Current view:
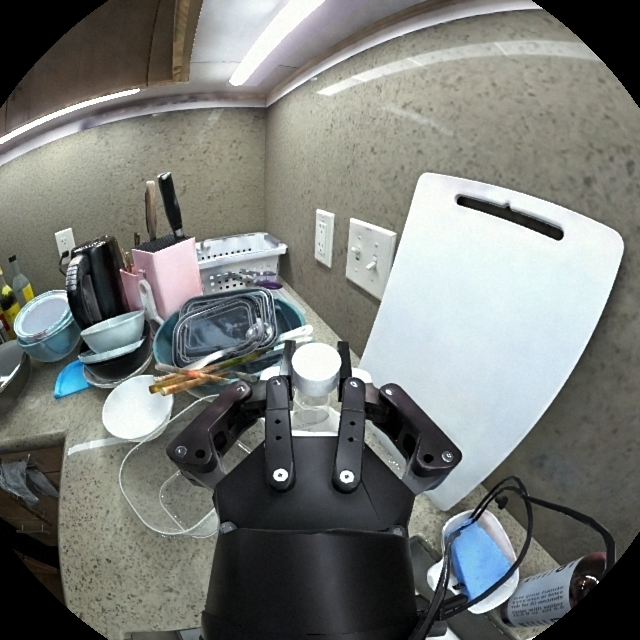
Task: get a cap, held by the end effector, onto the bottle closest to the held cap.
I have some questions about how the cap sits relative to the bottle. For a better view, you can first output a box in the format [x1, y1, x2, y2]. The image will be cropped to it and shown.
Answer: [260, 330, 370, 440]
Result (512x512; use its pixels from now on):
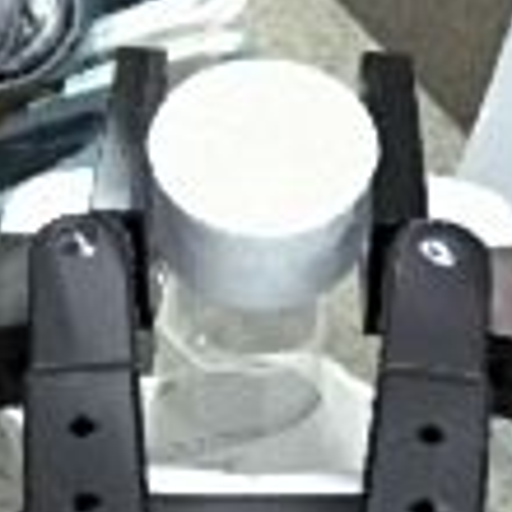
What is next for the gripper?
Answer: Swing the cap's upper end 10 degrees further from the camera, pivoting on its bottom. Move the cap 1.9 mm to the left and 7.6 mm nearer to the camera. Then slide it straight on.
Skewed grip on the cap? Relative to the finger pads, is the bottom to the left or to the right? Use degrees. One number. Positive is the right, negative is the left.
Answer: 0
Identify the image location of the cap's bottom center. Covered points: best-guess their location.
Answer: (260, 217)
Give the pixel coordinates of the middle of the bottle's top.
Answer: (243, 308)
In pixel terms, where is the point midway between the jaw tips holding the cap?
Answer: (264, 103)
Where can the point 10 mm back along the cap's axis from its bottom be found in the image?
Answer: (262, 174)
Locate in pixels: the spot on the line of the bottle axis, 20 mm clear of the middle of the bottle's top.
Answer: (247, 207)
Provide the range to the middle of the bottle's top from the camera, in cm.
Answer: 17.5 cm
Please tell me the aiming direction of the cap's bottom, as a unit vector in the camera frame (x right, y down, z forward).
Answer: [-0.03, 0.74, 0.67]
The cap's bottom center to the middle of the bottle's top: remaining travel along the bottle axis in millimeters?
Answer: 10.9 mm
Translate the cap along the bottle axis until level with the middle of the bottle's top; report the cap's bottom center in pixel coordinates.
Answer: (258, 270)
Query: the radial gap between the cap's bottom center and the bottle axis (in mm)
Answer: 7.8
